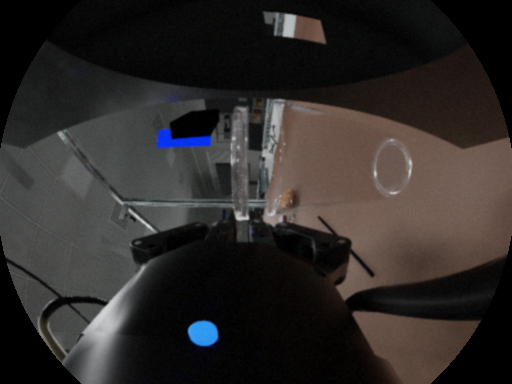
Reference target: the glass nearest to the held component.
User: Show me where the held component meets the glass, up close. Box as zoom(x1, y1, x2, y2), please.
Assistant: zoom(160, 10, 400, 250)
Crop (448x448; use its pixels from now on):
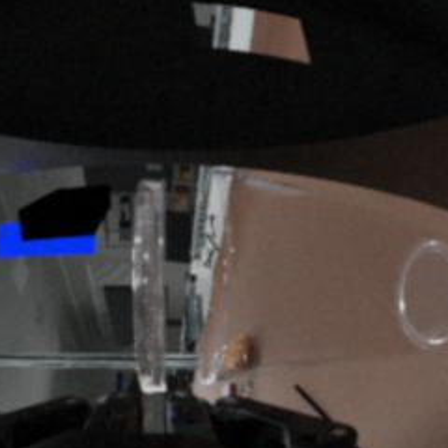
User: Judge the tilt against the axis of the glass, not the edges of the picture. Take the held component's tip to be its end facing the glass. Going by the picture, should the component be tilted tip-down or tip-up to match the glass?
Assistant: tip-down
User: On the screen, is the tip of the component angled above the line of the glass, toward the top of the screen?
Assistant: Yes
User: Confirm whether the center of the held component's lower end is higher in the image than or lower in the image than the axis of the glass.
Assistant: Lower
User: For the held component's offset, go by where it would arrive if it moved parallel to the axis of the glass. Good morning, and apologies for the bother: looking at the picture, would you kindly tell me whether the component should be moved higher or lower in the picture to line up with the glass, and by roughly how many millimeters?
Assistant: Higher, by 5 mm
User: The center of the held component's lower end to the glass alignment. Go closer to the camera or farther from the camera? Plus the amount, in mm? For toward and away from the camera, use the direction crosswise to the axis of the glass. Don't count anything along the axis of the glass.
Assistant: Hard to tell from this view: somewhere between 26 mm closer and 1 mm farther. A closer look or another angle would help.
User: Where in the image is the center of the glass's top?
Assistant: [203, 275]
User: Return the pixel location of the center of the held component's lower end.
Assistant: [166, 285]
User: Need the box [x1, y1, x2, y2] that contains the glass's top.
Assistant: [192, 167, 223, 385]
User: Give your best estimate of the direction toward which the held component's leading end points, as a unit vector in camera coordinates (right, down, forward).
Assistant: [1.00, -0.02, 0.04]
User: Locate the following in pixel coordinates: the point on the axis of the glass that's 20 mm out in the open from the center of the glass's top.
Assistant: [158, 274]
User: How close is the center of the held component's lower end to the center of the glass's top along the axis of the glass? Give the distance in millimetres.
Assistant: 16 mm
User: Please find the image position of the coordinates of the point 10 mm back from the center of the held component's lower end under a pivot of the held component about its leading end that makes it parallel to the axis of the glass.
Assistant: [145, 285]
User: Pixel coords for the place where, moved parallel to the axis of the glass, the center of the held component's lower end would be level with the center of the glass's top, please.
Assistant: [200, 285]
